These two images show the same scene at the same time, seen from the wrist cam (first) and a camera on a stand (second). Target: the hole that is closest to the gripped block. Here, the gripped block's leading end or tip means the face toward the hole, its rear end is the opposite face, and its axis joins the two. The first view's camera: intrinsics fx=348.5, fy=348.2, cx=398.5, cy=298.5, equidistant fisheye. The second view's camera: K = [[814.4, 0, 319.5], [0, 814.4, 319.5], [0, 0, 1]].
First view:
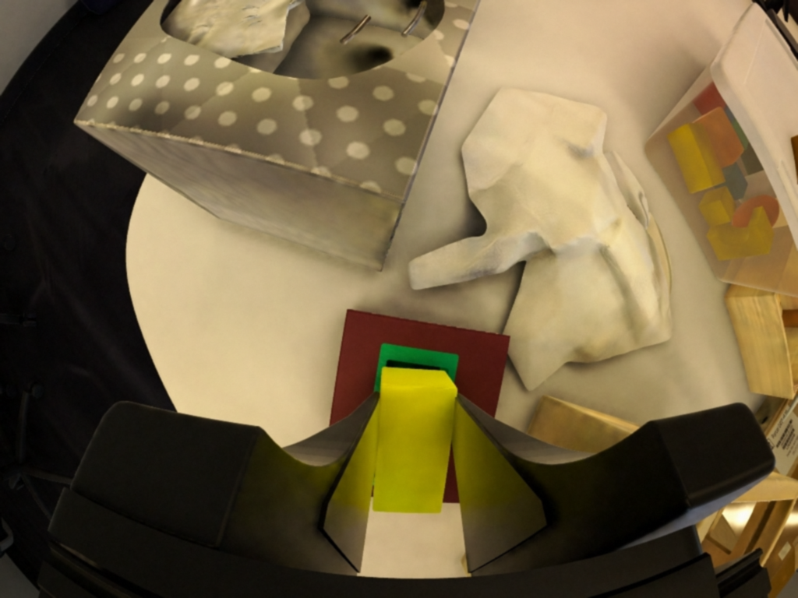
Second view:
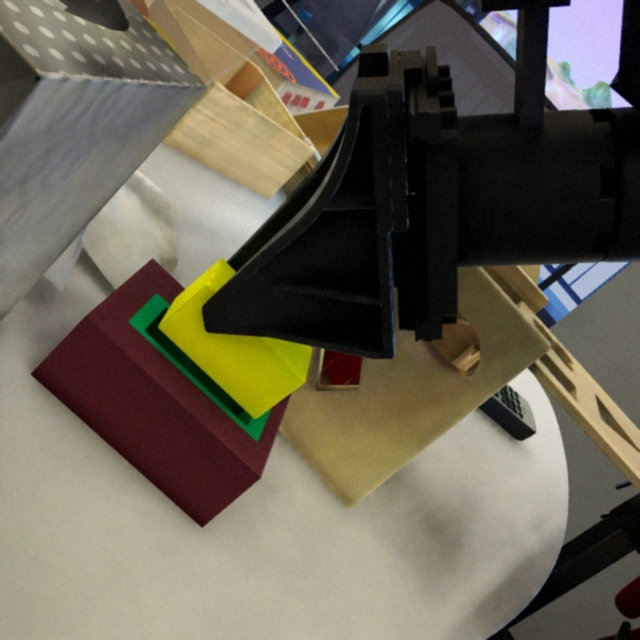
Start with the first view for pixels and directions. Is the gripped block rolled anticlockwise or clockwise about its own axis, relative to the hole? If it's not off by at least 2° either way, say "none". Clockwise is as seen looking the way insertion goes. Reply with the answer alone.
anticlockwise
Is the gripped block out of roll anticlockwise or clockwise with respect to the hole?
anticlockwise
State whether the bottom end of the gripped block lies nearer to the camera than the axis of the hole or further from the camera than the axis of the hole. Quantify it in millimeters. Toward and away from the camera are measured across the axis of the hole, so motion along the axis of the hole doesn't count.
further, 0.4 mm
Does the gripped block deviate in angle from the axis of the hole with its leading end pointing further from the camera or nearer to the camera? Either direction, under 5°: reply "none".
none
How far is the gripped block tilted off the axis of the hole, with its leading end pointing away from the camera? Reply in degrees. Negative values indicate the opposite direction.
-2
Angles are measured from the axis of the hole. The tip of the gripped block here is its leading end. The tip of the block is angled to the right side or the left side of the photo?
It is angled to the right side.
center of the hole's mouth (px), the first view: (407,422)
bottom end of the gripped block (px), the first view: (408,427)
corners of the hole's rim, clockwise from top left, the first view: (386,359), (449,368), (427,478), (368,472)
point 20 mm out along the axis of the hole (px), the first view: (413,437)
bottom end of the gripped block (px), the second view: (214,358)
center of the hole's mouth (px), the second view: (205,365)
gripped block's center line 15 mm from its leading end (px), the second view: (237,339)
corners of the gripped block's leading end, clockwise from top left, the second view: (174,298), (265,386), (254,420), (156,327)
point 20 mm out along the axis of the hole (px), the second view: (235,336)
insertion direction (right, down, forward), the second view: [-0.70, 0.64, 0.33]
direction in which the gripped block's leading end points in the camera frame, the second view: [-0.73, 0.57, 0.36]
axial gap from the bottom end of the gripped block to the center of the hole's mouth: 5.3 mm
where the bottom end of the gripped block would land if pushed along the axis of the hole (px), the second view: (206,366)
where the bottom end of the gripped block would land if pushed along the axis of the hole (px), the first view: (407,423)
